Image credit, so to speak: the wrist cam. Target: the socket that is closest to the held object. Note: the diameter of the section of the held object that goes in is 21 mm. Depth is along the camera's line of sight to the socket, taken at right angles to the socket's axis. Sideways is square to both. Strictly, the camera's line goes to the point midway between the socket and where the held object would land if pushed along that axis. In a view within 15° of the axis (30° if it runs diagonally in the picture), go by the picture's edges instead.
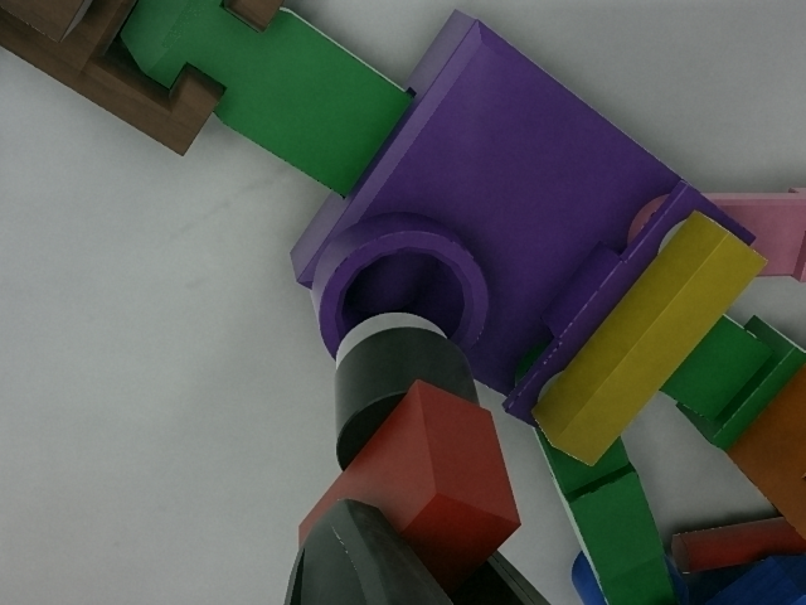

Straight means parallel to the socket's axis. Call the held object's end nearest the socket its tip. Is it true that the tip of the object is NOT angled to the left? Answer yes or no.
yes
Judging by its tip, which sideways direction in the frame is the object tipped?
Right
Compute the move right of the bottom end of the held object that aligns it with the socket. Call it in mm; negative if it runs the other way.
5
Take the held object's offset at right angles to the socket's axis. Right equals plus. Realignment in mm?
5 mm
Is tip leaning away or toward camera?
toward
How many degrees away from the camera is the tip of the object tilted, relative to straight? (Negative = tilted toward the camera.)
-6°
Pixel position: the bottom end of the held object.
(393, 353)
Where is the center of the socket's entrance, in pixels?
(405, 312)
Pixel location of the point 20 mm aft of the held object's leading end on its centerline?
(403, 429)
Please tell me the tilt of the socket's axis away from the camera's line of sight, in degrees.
29
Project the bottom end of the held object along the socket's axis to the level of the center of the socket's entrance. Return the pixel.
(380, 323)
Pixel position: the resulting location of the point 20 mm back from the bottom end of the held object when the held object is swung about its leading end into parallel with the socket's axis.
(417, 413)
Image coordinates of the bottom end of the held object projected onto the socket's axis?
(419, 342)
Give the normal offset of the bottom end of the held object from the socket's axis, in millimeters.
5
